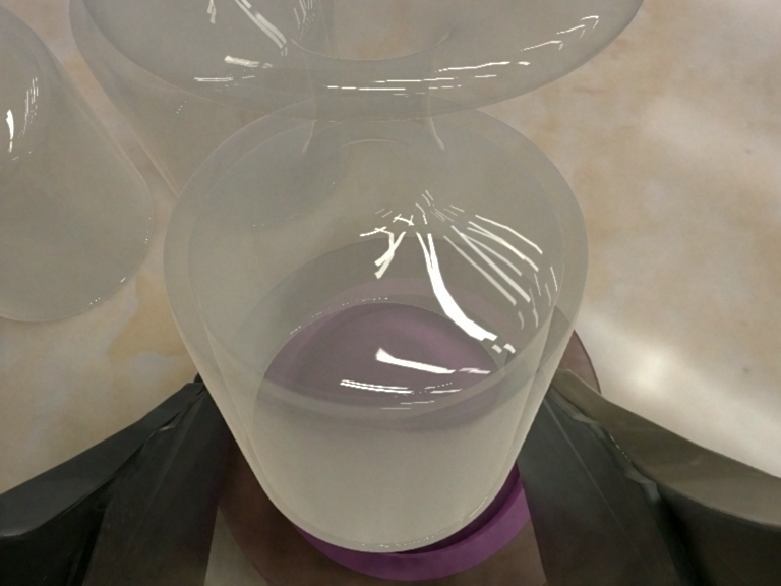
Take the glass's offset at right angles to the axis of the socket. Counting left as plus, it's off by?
7 mm

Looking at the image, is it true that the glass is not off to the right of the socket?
Yes

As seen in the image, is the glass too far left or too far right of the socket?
Too far left

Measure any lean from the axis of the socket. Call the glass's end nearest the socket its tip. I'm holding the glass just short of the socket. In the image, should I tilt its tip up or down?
Up

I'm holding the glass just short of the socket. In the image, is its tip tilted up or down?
Down
